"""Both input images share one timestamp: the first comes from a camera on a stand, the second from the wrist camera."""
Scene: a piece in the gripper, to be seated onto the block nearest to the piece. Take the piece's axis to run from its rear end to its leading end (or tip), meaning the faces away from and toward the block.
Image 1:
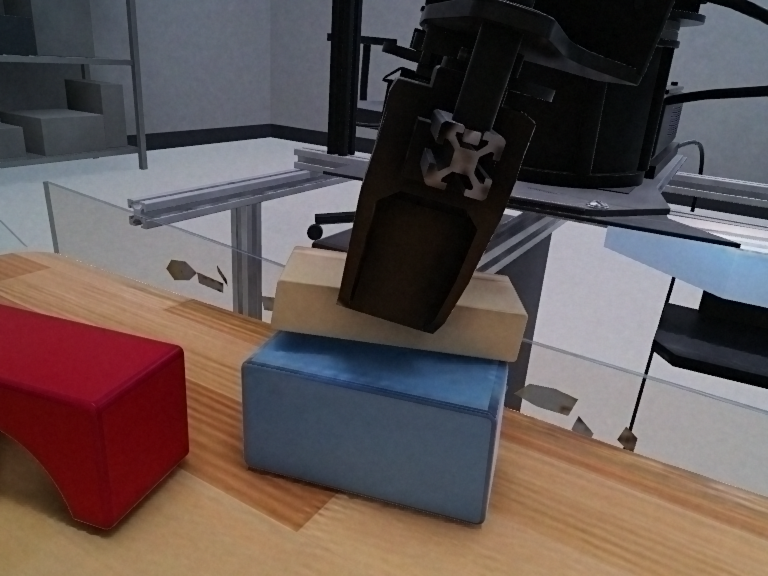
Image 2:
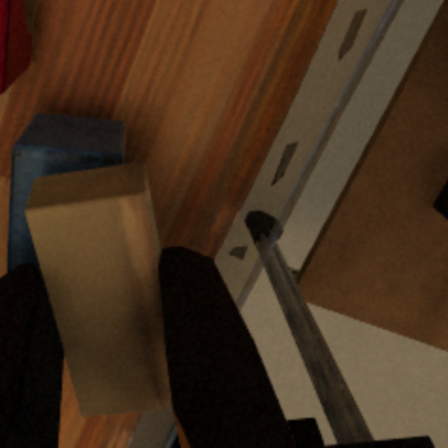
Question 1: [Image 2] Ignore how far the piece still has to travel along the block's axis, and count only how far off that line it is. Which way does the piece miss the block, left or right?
right

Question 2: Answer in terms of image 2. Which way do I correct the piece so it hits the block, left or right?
left

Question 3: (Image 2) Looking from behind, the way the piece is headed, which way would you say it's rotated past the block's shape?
Counterclockwise.

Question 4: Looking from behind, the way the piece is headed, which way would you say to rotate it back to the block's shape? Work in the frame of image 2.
Clockwise.

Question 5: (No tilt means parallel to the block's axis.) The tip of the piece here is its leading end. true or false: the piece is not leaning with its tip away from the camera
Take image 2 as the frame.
true

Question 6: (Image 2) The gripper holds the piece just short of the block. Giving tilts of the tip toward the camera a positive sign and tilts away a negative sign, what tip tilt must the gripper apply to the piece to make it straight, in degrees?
-4°
